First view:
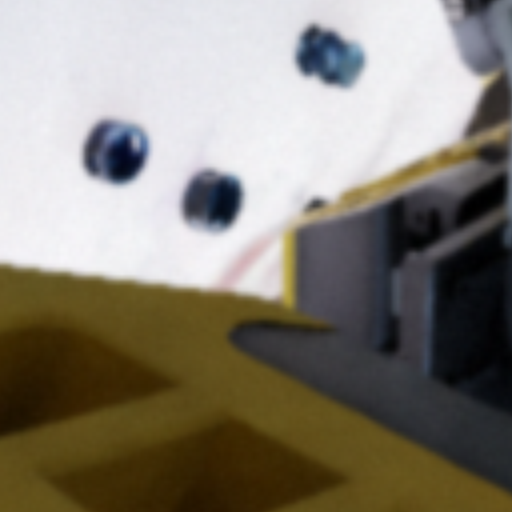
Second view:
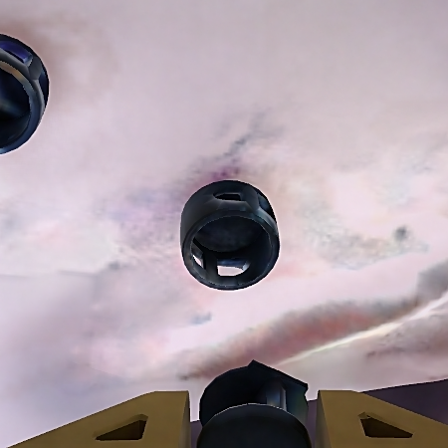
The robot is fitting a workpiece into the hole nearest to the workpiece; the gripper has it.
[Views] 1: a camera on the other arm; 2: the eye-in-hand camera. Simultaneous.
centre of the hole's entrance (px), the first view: x=224, y=205
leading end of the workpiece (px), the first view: x=312, y=223
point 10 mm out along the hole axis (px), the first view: x=248, y=212
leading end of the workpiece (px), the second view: x=253, y=407
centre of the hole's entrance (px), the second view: x=231, y=252
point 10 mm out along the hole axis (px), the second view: x=236, y=289
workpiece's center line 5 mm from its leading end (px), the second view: x=253, y=439
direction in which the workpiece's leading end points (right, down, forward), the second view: [0.00, -0.41, 0.91]
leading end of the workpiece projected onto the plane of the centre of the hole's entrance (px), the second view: x=231, y=243
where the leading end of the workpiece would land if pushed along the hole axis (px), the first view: x=224, y=199
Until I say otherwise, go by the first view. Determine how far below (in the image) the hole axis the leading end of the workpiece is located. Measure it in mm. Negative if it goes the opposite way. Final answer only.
-1.5
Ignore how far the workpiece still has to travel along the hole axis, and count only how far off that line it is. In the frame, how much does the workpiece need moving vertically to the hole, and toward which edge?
1.5 mm, toward the bottom edge
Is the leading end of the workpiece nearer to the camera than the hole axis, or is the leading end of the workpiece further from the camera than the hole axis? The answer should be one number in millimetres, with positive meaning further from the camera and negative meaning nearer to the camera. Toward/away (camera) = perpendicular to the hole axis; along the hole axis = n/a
-0.9
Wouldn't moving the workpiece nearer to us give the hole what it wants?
No
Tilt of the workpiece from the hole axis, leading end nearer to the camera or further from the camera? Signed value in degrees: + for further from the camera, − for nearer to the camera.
5
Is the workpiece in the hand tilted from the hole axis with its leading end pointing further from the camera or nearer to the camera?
further
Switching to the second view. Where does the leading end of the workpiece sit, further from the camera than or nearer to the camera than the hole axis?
nearer
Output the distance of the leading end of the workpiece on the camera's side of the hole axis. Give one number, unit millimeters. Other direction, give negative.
1.7
